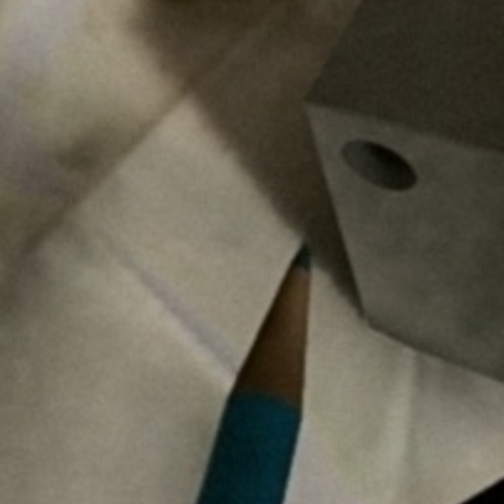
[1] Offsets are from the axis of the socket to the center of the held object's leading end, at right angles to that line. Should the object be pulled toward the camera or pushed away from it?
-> pushed
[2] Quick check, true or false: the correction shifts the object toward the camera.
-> False
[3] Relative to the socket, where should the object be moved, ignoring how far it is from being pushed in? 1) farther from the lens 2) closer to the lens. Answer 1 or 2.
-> 1
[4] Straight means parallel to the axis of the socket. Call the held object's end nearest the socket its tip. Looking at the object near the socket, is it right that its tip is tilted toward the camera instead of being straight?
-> No
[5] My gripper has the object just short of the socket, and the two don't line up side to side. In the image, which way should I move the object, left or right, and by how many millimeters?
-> Right, 3.9 mm
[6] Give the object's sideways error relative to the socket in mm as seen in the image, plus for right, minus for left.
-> -3.9 mm
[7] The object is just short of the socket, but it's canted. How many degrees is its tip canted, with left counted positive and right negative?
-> +11.1°
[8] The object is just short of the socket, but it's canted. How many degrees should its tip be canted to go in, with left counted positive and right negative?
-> -11.1°
